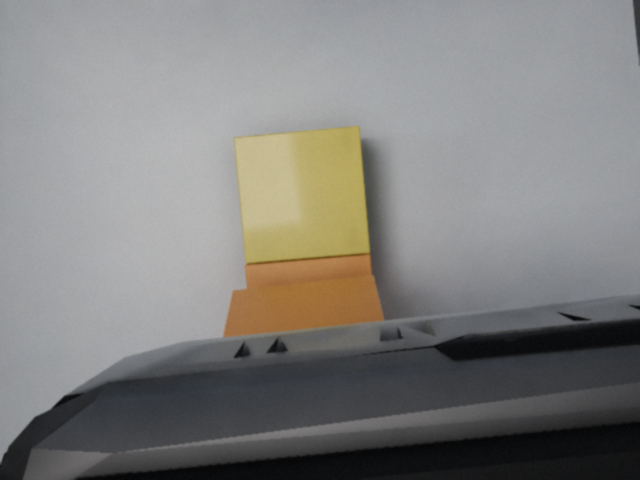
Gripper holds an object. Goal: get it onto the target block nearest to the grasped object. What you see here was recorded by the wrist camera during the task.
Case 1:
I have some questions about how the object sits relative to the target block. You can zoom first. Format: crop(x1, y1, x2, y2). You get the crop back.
crop(150, 120, 450, 420)
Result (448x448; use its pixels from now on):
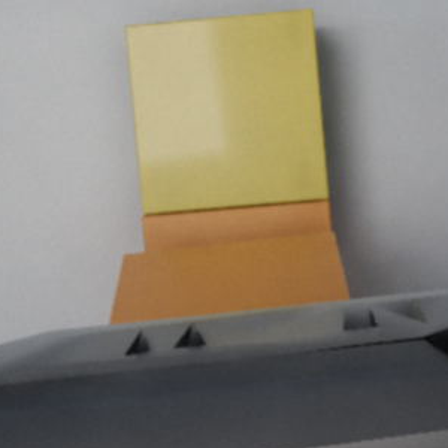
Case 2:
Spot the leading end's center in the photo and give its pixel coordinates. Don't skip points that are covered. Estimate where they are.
(240, 336)
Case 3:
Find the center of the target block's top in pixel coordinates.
(243, 302)
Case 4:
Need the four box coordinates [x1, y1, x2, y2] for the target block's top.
[140, 199, 346, 403]
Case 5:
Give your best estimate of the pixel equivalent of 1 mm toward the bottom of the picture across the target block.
4.6
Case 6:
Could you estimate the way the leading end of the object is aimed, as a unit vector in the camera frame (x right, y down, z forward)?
[-0.02, -0.33, 0.94]
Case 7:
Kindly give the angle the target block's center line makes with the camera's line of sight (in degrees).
10°
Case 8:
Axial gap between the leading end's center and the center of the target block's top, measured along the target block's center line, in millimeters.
Can't tell exactly when looking along the axis: about 10 to 35 mm. A look from the side would settle it.
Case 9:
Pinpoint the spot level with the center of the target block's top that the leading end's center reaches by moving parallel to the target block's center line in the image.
(245, 316)
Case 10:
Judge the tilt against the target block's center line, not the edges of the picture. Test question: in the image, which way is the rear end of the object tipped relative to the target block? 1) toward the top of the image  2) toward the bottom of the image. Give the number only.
2
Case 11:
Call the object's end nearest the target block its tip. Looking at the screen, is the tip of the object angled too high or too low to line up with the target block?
Too high
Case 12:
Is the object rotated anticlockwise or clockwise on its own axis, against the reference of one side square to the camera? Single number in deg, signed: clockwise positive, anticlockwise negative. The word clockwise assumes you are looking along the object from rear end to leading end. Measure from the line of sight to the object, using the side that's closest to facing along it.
-5
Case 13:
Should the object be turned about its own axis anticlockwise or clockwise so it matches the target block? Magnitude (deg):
clockwise, 1°
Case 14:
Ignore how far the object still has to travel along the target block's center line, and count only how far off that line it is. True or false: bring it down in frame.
False
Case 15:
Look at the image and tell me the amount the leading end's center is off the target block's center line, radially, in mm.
3.2 mm
